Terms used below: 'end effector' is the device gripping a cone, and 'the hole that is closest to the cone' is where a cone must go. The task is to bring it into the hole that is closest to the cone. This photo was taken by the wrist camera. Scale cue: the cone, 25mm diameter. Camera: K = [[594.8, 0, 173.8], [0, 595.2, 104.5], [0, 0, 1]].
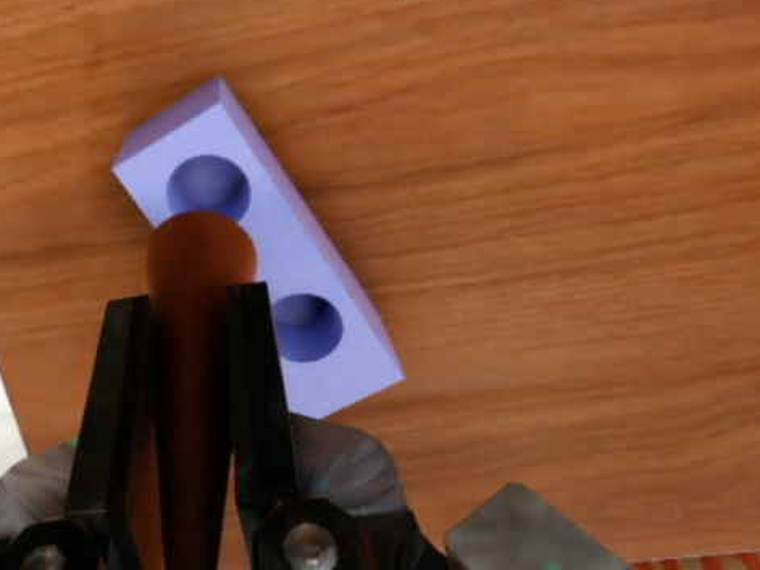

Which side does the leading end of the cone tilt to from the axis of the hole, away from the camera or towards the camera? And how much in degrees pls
1° towards

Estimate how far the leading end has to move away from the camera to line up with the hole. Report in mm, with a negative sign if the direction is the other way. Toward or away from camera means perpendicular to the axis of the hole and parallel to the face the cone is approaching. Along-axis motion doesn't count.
9.1

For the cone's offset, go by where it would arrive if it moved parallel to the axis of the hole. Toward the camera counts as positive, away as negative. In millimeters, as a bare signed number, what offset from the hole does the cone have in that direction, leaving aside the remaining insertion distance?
9.1

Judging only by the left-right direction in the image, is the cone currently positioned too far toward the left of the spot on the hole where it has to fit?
Yes

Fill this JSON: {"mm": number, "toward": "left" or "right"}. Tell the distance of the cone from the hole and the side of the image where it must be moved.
{"mm": 1.2, "toward": "right"}

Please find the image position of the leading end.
[199, 262]

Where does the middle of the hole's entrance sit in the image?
[208, 194]

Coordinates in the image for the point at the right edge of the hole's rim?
[250, 197]

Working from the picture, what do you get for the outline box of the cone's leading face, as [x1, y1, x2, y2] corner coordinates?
[143, 210, 257, 311]

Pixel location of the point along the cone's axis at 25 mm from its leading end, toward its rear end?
[197, 337]

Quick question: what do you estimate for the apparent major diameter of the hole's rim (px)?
85

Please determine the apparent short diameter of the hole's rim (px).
78

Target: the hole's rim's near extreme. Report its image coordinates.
[210, 154]

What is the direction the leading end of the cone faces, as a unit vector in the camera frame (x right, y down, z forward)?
[0.06, -0.28, 0.96]

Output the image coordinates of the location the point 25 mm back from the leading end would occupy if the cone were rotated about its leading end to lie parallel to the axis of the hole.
[195, 335]
